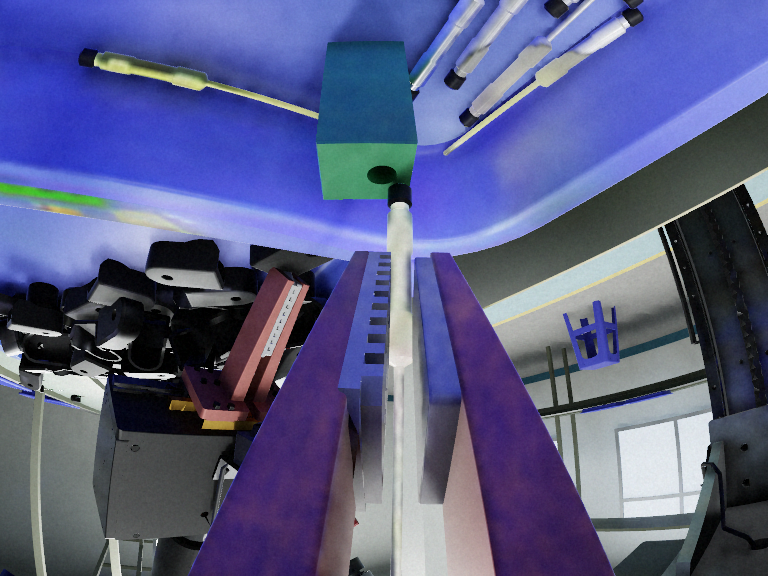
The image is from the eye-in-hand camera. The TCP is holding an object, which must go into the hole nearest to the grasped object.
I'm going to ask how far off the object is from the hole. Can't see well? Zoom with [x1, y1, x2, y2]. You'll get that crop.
[280, 110, 470, 300]
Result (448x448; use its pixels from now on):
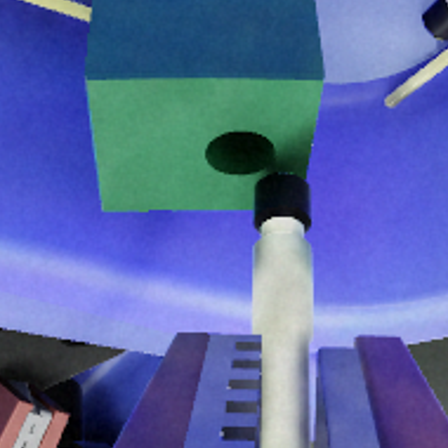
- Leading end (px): [282, 185]
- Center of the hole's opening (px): [240, 153]
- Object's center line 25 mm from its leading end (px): [282, 406]
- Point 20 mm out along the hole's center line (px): [247, 328]
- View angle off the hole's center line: 50°
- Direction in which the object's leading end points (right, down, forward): [0.02, -0.91, 0.40]
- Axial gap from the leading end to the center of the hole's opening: 0.001 m
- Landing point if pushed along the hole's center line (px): [281, 176]
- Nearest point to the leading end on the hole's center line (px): [240, 162]
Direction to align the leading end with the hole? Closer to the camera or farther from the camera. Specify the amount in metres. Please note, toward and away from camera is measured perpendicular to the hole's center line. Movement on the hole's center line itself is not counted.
Closer, 0.004 m
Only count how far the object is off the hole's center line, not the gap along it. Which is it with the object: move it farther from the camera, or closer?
Move it closer to the camera, 4 mm.
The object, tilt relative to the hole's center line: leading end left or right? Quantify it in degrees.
Right, 3°
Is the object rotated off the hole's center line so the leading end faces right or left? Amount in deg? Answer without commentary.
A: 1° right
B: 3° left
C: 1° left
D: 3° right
D
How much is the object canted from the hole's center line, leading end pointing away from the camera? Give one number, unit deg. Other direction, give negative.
1
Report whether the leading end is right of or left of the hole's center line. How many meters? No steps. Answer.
Right, 0.004 m
